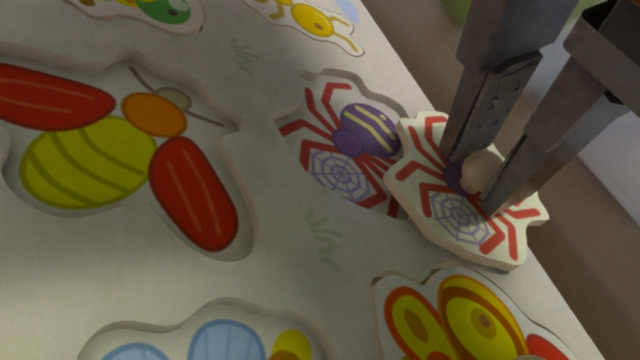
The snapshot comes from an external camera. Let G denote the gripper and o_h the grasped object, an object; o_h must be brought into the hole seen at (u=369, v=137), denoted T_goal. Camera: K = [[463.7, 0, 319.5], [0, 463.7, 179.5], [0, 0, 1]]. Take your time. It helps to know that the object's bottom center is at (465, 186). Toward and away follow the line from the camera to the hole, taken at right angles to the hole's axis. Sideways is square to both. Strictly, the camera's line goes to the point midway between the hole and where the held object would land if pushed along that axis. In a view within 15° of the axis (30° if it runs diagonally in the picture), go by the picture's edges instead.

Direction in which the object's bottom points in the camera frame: [-0.42, 0.62, 0.66]
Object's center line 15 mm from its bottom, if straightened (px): (498, 157)
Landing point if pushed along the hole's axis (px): (460, 190)

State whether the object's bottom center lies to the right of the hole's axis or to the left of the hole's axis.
Right

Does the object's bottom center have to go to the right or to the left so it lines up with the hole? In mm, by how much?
Left, 33 mm

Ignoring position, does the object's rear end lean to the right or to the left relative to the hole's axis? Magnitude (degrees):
Left, 3°

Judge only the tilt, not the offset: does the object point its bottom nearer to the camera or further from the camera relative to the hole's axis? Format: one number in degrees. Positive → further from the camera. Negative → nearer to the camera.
3

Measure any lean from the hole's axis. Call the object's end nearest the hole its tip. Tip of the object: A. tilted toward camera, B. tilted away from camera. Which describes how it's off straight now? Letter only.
B
